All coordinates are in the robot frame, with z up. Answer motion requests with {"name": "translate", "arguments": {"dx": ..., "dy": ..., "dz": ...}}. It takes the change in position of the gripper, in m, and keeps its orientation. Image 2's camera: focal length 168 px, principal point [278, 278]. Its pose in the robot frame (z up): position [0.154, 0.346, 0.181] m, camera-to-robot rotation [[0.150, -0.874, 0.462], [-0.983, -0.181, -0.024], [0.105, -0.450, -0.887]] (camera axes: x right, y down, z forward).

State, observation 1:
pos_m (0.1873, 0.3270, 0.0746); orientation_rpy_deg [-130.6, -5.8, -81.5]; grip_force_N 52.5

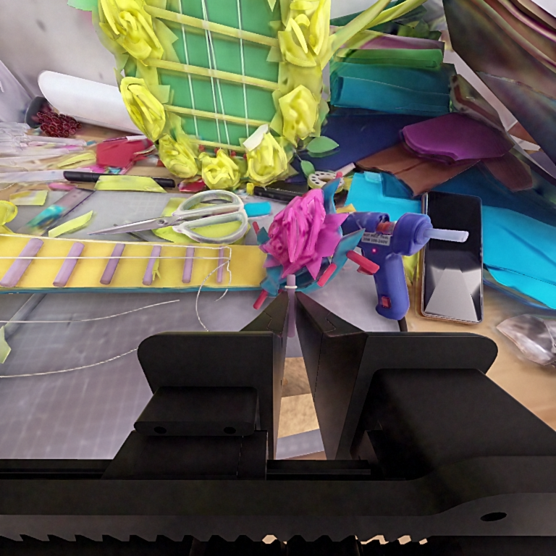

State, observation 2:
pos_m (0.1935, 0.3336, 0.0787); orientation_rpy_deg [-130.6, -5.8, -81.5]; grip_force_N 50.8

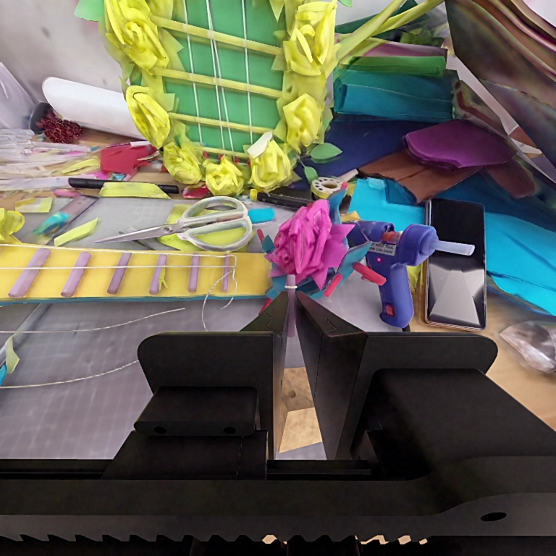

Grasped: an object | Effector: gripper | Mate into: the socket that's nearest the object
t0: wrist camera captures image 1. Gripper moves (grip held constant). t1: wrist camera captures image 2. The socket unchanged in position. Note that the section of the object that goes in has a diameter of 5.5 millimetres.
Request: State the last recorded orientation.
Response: [-130.6, -5.8, -81.5]

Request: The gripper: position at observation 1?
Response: (0.1873, 0.3270, 0.0746)
